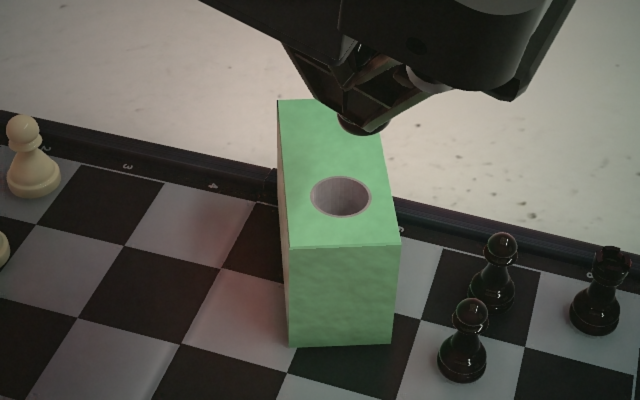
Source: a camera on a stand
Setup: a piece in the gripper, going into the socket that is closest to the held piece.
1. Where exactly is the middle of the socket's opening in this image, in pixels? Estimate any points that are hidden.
(340, 196)

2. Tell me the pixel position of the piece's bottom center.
(365, 115)

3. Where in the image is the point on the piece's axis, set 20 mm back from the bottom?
(353, 51)

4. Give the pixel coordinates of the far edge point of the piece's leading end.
(365, 94)

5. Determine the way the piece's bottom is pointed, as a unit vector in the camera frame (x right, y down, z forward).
[0.15, 0.57, 0.80]

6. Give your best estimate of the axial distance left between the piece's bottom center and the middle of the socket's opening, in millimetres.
26.9 mm

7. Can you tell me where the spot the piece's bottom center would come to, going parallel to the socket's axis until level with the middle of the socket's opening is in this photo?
(359, 205)

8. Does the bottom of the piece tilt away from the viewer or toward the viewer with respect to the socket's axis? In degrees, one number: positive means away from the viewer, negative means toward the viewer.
12

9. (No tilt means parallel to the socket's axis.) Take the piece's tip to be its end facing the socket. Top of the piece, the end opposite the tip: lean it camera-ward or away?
Away

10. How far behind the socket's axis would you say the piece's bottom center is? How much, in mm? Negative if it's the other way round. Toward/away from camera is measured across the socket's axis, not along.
-2.8

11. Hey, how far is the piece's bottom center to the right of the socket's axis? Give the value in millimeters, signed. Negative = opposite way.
4.5

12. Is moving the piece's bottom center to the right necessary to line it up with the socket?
No
